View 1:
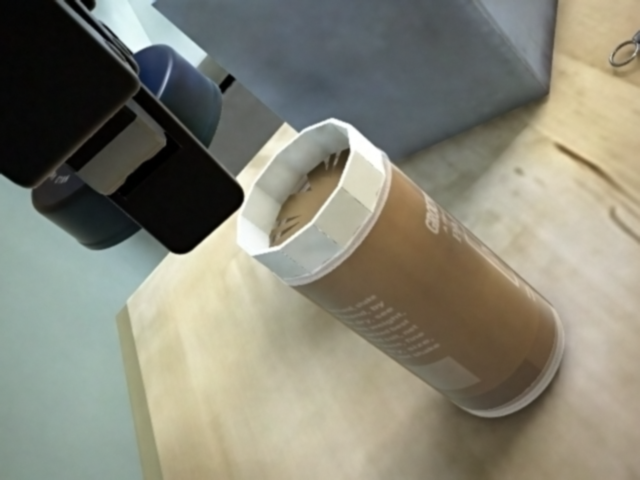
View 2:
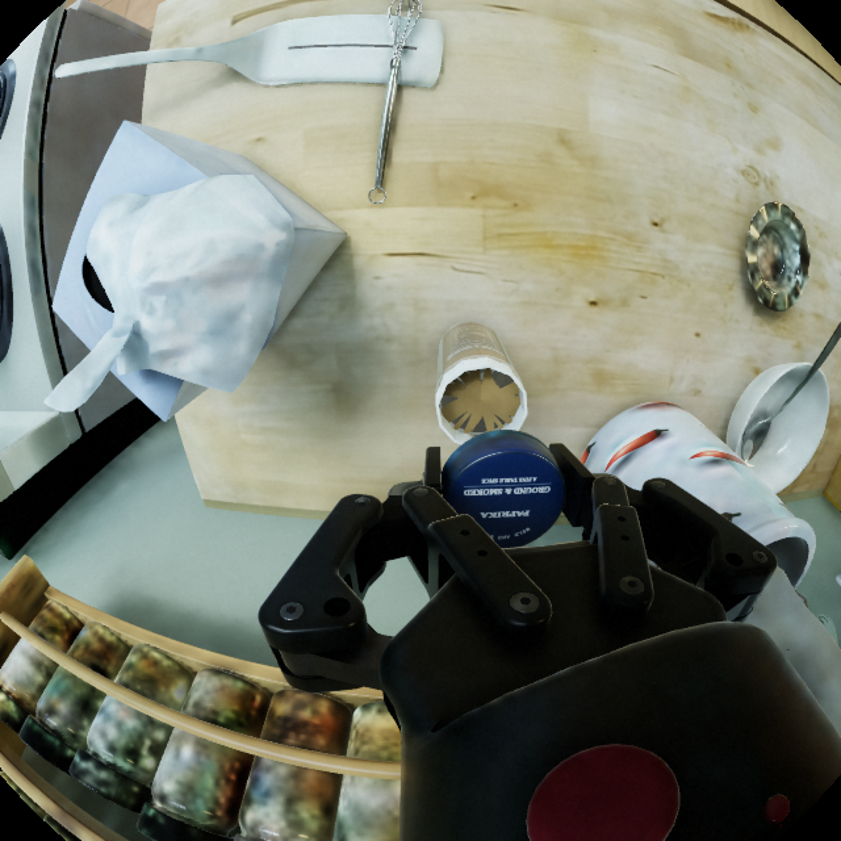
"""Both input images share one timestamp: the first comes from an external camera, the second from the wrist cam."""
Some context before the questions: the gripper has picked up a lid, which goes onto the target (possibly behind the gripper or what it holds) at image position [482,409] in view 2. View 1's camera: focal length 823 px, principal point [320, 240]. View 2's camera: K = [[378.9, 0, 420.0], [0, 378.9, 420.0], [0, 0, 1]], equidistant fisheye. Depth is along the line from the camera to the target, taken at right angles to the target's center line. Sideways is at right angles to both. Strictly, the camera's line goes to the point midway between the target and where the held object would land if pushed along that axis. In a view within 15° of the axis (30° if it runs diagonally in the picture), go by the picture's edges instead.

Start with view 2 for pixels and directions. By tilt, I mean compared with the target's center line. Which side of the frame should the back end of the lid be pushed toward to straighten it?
Left

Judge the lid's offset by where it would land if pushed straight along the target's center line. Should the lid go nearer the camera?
Yes
